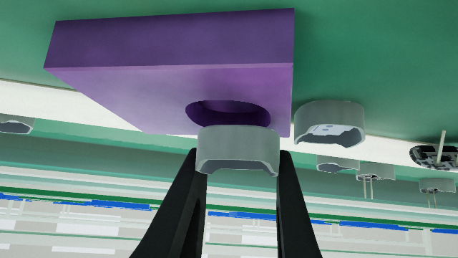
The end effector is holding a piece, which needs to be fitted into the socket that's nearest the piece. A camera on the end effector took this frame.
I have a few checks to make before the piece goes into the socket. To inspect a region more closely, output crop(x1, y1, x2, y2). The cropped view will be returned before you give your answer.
crop(150, 30, 340, 220)
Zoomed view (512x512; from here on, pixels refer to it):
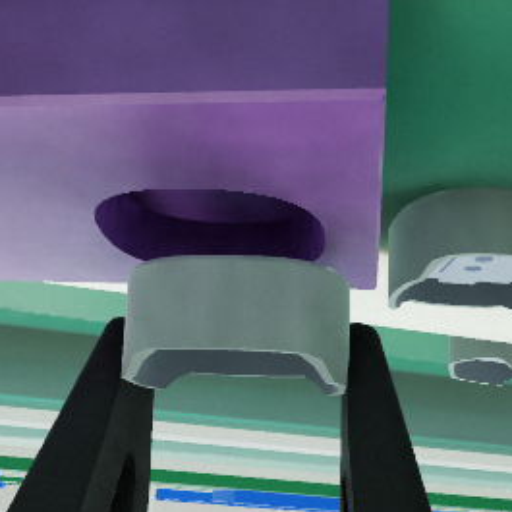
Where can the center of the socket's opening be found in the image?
[212, 237]
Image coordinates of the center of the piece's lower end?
[240, 283]
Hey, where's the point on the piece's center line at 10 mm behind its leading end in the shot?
[237, 368]
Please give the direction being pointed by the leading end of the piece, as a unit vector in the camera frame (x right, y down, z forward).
[0.05, -0.97, 0.22]
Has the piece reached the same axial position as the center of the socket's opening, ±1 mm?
no
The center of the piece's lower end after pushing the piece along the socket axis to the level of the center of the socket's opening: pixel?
[243, 244]
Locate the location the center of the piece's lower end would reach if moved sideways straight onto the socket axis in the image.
[208, 276]
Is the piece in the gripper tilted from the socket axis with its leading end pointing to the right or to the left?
left
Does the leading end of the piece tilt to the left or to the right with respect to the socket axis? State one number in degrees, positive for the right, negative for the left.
-2
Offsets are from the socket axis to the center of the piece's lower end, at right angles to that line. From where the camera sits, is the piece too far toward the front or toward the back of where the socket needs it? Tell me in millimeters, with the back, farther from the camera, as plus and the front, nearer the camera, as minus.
+2 mm
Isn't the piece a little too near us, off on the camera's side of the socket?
No
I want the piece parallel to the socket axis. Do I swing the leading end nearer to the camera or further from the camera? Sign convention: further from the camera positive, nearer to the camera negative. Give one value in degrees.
4
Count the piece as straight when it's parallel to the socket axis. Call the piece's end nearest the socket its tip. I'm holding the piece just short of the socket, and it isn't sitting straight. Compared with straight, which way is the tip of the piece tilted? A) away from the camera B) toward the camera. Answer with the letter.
B
